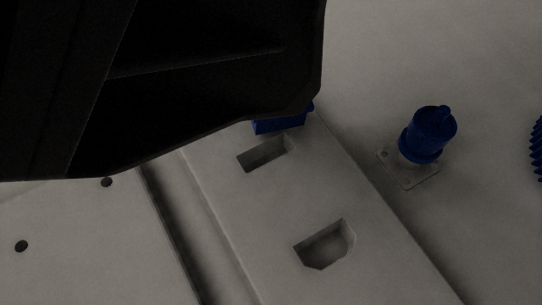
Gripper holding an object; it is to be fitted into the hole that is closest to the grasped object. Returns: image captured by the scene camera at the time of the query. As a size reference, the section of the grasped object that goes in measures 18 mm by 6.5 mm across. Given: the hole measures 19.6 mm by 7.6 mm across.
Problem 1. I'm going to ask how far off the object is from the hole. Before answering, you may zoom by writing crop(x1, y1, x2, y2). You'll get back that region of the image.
crop(180, 40, 340, 200)
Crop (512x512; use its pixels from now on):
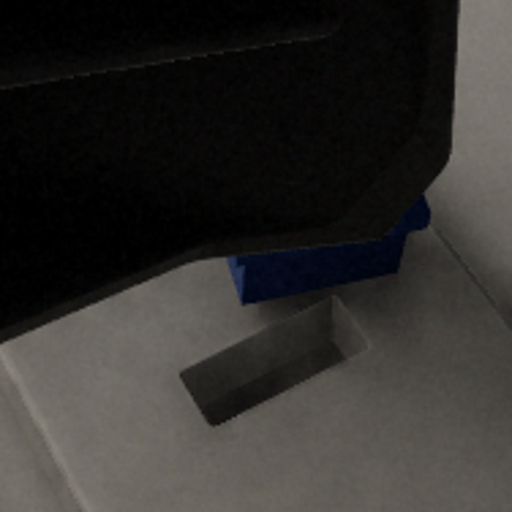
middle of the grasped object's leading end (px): [312, 265]
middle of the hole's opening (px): [275, 359]
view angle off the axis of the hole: 28°
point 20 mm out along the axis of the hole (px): [272, 257]
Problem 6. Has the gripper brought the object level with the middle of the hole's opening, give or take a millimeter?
yes
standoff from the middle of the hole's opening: 0.8 mm
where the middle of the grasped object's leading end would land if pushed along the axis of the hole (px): [312, 269]
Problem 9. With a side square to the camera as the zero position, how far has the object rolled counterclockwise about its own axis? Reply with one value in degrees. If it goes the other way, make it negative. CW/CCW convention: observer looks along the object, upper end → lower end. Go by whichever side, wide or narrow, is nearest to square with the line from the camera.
+24
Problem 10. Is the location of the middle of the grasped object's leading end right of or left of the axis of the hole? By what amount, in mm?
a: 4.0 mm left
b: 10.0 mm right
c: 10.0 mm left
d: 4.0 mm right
d
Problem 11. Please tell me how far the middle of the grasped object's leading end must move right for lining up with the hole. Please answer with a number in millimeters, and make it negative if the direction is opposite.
-4.0
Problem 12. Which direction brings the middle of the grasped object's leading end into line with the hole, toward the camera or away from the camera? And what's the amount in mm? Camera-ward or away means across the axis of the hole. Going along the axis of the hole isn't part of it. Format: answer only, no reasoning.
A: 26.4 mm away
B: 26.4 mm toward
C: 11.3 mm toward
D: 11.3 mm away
C
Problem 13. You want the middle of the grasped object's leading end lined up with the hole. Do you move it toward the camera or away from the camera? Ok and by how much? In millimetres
11.3 mm toward
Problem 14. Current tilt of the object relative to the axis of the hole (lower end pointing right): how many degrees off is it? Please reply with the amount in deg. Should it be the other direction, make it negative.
-4
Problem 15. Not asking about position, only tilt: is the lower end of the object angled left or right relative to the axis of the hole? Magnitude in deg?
4° left
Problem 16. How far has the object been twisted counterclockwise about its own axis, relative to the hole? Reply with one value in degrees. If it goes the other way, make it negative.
-13
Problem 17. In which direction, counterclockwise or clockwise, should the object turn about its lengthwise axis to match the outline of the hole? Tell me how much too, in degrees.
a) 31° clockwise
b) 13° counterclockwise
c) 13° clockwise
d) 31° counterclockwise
b
